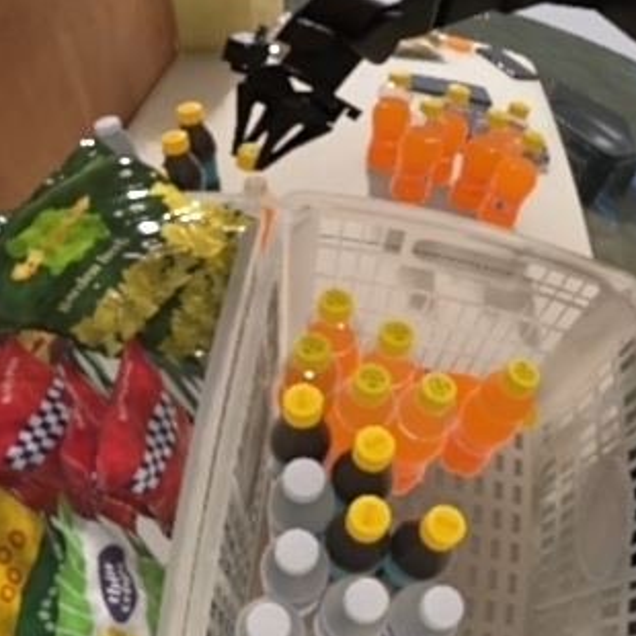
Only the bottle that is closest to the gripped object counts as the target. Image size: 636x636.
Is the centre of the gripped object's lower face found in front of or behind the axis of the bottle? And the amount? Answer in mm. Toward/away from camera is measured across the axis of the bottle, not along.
Unclear from this view: somewhere between 9.0 mm in front and 7.0 mm behind. A closer look or another angle would help.
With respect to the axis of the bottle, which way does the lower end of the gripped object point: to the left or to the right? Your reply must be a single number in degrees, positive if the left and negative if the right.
12
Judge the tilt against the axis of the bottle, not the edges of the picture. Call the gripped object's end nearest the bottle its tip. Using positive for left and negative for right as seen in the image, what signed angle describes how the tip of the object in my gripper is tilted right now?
12°
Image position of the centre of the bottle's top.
(255, 181)
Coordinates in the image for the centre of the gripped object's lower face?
(250, 165)
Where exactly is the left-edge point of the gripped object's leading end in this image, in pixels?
(235, 164)
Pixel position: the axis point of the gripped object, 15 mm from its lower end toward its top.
(253, 153)
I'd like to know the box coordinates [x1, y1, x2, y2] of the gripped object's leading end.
[235, 157, 265, 172]
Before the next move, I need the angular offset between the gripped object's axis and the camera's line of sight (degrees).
57°
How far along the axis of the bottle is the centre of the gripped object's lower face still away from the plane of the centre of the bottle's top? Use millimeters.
Unclear at this size: probably 0 to 56 mm. A closer look would settle it.
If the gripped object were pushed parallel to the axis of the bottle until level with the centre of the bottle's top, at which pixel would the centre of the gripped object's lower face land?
(251, 184)
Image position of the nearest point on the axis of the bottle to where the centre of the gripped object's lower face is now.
(254, 162)
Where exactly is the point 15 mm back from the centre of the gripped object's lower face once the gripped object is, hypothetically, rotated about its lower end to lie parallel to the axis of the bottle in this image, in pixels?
(249, 153)
